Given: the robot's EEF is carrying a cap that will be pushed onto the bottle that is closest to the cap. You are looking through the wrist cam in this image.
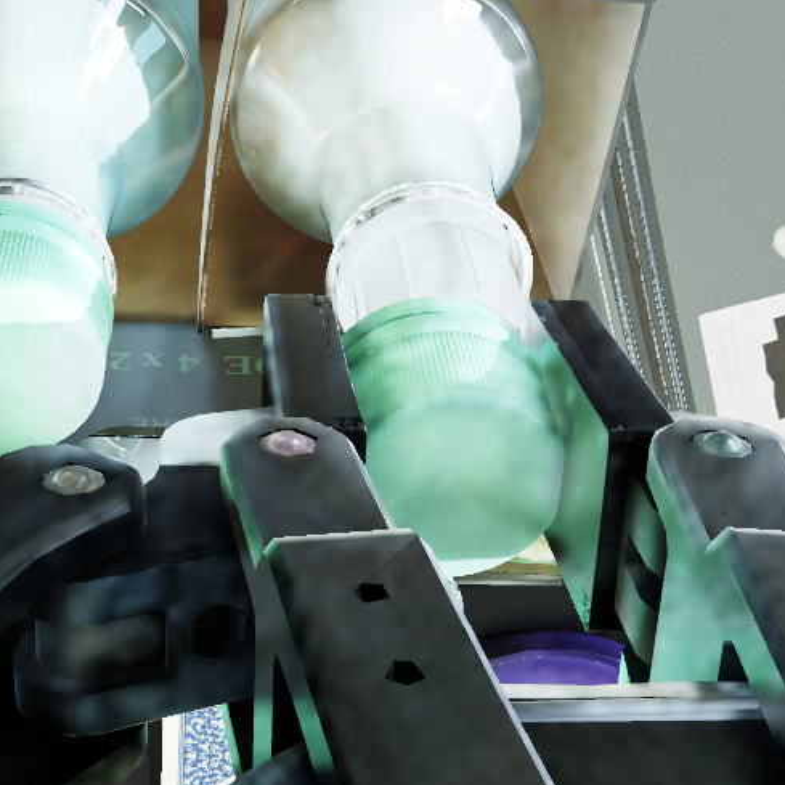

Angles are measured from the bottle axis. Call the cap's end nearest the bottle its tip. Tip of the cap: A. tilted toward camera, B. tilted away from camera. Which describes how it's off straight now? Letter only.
B
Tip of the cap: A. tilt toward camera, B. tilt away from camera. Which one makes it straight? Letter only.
A
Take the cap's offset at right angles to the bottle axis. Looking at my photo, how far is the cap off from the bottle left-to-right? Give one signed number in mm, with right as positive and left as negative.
-3.5 mm
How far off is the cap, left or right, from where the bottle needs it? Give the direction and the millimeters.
3.5 mm left
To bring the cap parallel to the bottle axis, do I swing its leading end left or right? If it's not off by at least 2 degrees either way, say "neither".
neither
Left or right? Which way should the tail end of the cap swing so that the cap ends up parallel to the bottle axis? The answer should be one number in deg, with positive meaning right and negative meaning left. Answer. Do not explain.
-1
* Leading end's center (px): (425, 387)
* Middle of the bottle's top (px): (450, 362)
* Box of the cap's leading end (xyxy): [318, 295, 533, 473]
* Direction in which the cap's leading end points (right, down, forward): [-0.03, -0.50, 0.86]
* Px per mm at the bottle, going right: 8.7
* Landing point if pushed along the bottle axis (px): (421, 371)
